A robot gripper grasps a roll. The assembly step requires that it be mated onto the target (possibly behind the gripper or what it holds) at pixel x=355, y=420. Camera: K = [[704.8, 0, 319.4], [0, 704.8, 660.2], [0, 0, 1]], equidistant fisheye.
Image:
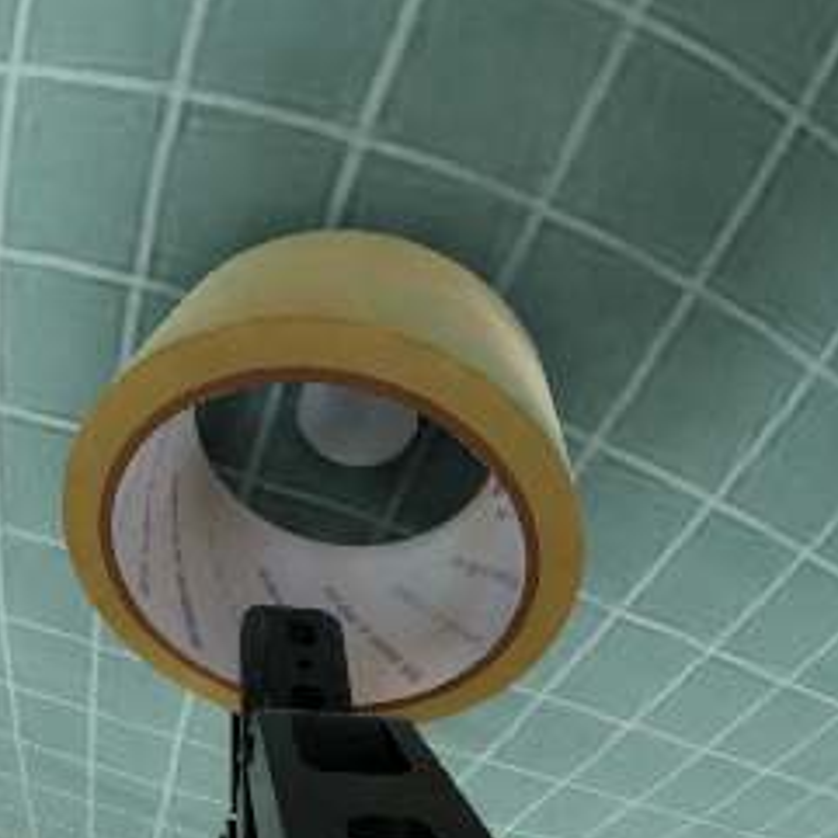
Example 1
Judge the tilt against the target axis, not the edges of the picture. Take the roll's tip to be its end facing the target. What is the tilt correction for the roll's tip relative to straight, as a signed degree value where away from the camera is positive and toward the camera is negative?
-2°

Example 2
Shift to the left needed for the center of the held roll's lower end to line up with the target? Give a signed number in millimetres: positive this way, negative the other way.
-2

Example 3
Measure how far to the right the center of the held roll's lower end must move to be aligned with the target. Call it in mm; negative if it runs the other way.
2
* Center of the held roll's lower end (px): [345, 424]
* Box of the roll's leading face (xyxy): [153, 229, 548, 574]
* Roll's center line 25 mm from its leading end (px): [332, 482]
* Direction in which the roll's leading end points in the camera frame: [0.14, -0.74, 0.66]
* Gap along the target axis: 2 mm
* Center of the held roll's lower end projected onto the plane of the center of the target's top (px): [346, 421]
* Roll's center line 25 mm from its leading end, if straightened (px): [331, 484]
